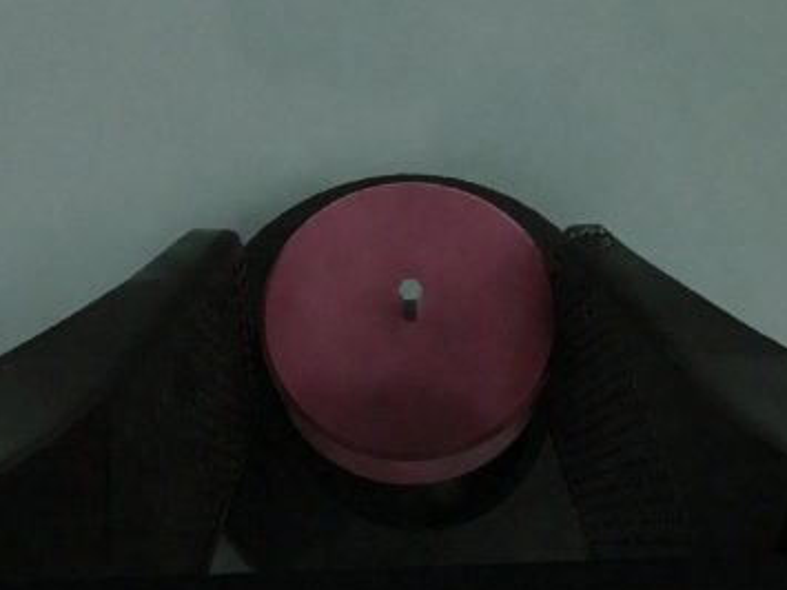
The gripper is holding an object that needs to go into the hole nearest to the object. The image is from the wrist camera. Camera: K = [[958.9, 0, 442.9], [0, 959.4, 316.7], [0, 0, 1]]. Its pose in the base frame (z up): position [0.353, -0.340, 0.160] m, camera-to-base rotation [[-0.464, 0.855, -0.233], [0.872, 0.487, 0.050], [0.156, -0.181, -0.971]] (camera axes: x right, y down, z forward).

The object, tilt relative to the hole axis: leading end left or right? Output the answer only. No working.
Right
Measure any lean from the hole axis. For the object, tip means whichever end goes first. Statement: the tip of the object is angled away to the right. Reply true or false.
true
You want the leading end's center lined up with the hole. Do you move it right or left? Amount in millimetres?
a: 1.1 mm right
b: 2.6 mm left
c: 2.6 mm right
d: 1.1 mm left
c
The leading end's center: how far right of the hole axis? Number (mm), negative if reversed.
-2.6
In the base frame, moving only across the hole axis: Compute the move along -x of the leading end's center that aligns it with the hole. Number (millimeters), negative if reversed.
-3.2
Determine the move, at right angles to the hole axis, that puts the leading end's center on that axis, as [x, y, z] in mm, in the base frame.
[3.2, 4.6, 0.0]
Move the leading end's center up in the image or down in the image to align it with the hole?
Down
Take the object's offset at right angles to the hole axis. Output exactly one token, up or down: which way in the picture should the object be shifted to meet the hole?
down
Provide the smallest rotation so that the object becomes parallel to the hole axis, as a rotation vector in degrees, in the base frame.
[-12, 7, 0]
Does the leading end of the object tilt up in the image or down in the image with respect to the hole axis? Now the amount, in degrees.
Down, 12°
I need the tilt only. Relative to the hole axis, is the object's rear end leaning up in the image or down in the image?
Up
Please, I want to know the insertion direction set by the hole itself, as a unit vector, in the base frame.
[0.00, 0.00, -1.00]
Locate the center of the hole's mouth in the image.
(421, 395)
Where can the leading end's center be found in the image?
(411, 350)
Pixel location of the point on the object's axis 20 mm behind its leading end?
(409, 288)
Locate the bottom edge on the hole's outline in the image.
(421, 531)
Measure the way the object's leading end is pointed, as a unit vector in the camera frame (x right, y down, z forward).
[-0.02, 0.38, 0.93]
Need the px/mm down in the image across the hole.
7.1
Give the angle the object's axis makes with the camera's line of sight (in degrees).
20°
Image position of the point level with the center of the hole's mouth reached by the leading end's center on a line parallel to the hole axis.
(403, 359)
